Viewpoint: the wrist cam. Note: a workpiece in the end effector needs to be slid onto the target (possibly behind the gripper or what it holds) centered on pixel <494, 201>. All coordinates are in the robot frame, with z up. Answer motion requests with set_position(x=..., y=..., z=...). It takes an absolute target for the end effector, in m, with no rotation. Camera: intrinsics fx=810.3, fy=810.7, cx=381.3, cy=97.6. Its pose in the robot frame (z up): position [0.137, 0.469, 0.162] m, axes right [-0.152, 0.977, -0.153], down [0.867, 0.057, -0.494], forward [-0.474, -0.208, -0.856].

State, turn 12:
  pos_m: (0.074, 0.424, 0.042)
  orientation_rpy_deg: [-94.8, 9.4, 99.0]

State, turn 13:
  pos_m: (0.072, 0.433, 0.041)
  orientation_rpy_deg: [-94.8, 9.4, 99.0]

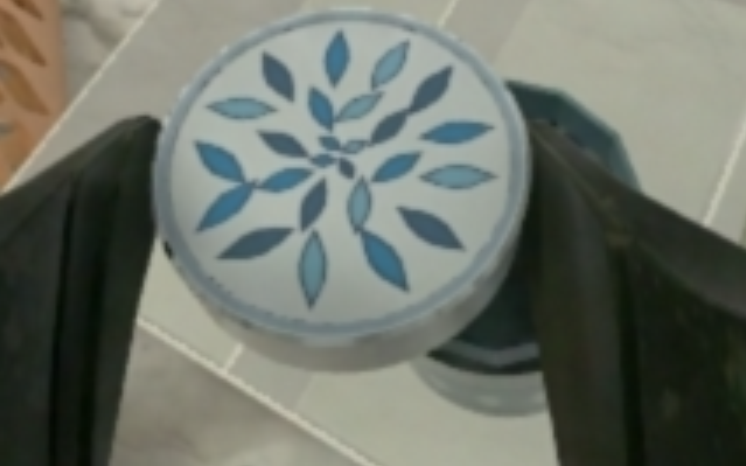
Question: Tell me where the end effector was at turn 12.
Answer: (0.074, 0.424, 0.042)
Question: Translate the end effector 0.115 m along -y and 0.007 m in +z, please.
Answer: set_position(x=0.072, y=0.318, z=0.048)
